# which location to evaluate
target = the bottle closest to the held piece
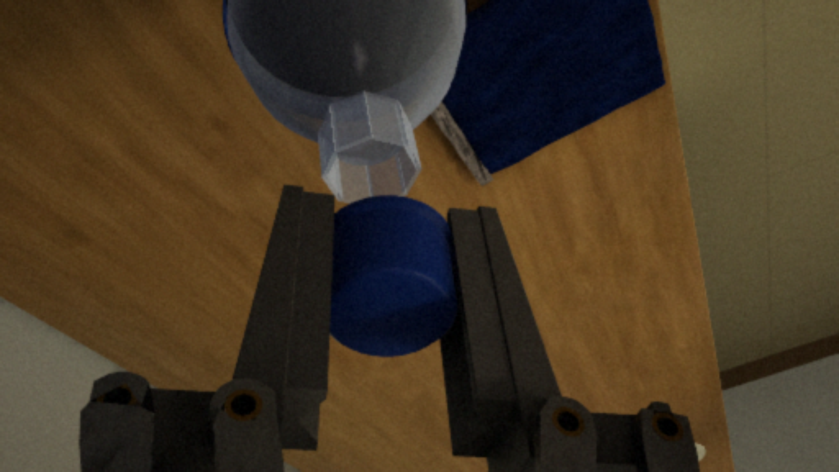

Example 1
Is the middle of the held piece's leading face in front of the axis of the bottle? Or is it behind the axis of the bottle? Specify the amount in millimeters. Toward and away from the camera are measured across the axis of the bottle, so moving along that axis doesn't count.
In front, 2 mm
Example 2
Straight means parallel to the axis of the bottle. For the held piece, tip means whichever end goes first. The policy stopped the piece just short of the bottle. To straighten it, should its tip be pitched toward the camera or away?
Its tip should be pitched toward the camera.
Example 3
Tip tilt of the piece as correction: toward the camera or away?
As correction, the tip should be tilted 7° toward the camera.
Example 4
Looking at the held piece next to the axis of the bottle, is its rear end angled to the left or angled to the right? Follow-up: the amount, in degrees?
Left, 4°
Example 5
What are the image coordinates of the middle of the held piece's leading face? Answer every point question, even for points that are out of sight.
(386, 248)
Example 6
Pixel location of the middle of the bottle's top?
(372, 173)
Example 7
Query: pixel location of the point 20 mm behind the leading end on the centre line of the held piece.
(389, 308)
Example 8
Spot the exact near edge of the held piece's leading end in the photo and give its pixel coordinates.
(378, 195)
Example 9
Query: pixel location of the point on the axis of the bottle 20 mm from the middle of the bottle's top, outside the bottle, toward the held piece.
(380, 225)
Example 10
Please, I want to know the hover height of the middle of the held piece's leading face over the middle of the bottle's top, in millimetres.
30 mm
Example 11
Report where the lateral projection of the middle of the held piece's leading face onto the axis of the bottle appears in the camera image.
(384, 254)
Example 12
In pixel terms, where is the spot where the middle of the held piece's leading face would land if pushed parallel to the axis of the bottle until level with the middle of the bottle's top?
(373, 167)
